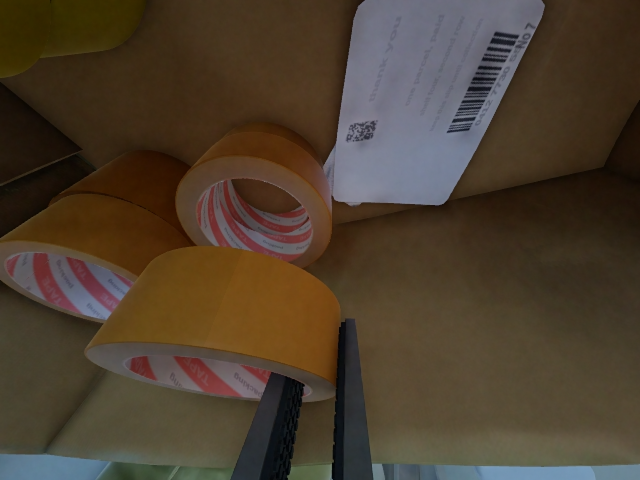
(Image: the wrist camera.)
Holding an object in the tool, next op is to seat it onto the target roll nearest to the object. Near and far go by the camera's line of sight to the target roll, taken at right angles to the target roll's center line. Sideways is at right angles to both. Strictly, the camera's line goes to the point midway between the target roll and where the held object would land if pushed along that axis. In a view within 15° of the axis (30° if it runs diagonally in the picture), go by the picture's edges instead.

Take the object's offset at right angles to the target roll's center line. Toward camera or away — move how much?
8.5 mm toward the camera.
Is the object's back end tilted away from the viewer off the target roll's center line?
Yes
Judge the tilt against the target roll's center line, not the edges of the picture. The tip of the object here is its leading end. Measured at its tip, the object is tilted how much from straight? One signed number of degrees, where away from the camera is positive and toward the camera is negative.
-4°
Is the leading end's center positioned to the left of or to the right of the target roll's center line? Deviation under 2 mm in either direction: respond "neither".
Right
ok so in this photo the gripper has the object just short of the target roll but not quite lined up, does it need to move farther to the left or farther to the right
farther to the left
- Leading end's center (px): [248, 306]
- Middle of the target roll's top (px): [256, 229]
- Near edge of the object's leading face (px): [267, 254]
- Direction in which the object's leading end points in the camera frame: [0.07, -0.73, 0.68]
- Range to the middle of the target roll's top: 15.6 cm
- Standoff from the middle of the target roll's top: 51.0 mm
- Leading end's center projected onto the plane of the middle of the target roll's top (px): [266, 241]
